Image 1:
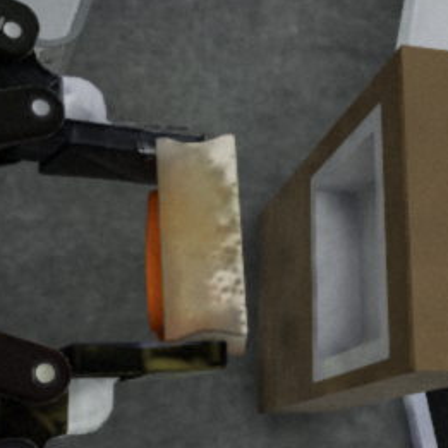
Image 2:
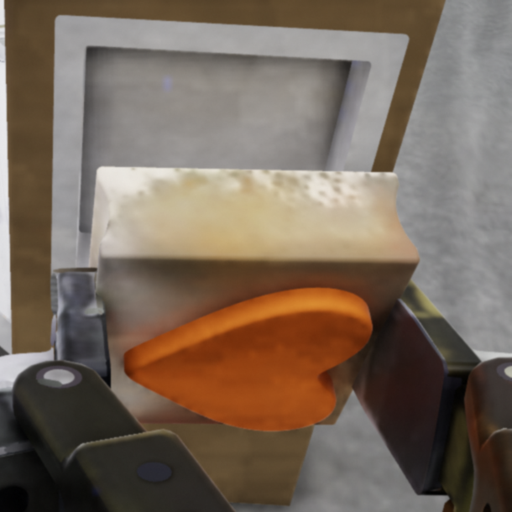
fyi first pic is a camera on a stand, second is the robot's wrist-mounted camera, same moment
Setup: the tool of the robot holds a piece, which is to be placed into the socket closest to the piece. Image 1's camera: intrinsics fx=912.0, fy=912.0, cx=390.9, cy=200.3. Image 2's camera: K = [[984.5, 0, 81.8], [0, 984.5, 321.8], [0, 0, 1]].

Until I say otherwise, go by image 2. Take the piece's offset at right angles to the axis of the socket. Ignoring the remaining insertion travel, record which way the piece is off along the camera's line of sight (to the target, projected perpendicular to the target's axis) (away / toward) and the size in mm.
Toward, 0.7 mm
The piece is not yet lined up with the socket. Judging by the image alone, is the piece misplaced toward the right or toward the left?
Toward the right
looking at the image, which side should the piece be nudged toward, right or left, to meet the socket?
left
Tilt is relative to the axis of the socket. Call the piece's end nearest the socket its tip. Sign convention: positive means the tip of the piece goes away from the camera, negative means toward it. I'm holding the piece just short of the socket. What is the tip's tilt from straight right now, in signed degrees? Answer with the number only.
-11
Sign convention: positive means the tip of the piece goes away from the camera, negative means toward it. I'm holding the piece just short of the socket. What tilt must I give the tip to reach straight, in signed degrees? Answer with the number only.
11
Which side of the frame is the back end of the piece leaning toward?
Right
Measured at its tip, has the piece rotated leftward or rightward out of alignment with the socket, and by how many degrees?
Leftward, 2°
